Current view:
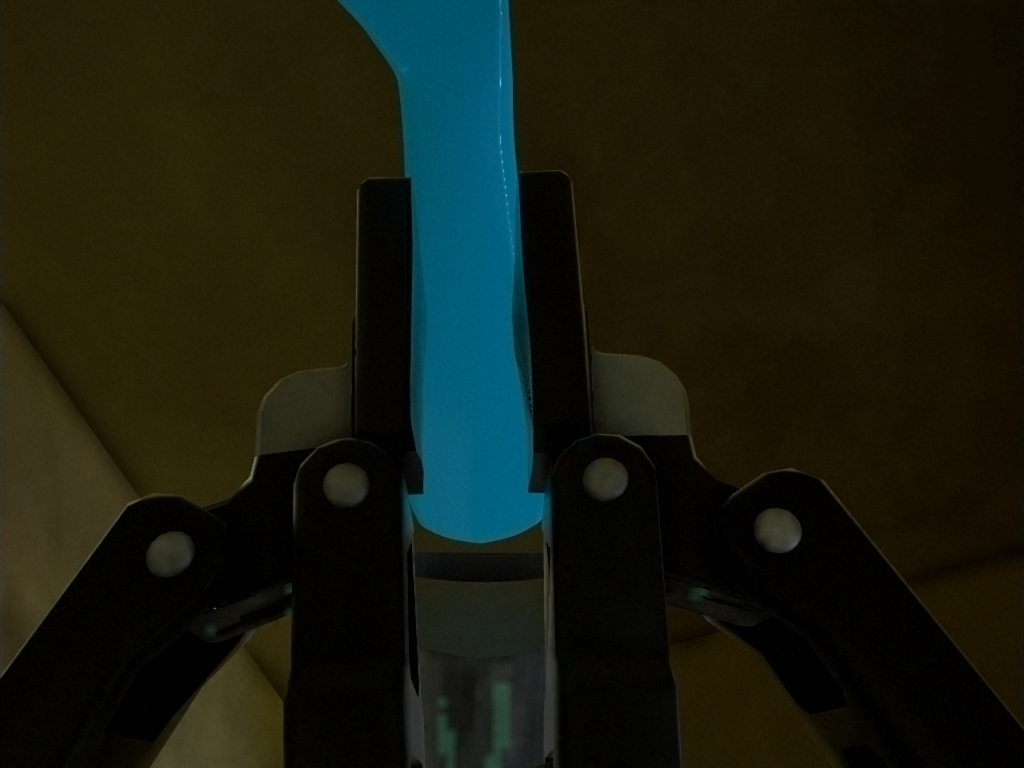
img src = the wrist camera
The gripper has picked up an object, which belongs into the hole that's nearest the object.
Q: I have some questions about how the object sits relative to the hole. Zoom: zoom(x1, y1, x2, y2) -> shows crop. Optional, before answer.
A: zoom(140, 120, 730, 710)
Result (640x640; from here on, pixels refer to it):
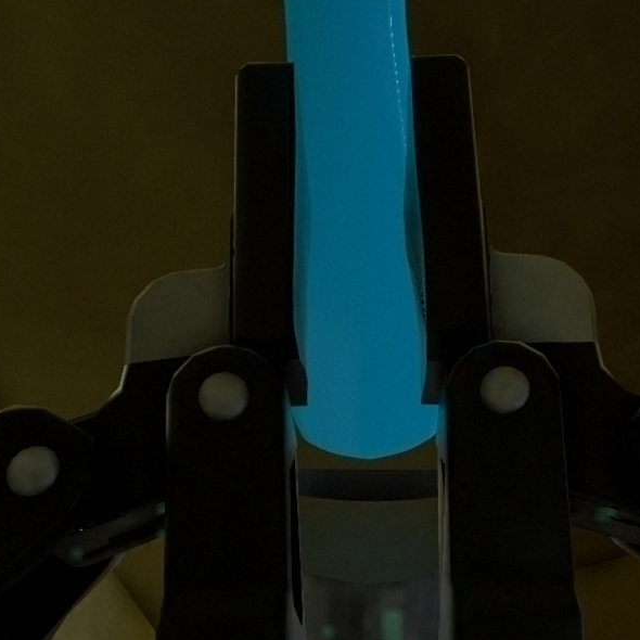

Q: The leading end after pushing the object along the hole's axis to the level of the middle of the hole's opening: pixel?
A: x=369, y=486

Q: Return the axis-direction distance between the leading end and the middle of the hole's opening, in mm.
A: 9

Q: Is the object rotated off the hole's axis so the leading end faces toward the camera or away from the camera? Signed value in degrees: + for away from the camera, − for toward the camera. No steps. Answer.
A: 10

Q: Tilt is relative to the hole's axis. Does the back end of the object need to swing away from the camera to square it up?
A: Yes

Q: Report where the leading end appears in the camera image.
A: x=370, y=449

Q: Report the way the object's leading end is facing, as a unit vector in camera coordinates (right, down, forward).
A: [0.02, 0.74, 0.68]

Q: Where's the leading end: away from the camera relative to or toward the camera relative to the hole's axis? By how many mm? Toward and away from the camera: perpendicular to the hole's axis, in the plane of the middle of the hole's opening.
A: 0 mm

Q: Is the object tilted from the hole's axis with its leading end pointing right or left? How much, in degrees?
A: 3 deg right

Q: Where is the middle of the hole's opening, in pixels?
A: x=371, y=485

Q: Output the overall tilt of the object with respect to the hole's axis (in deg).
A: 10
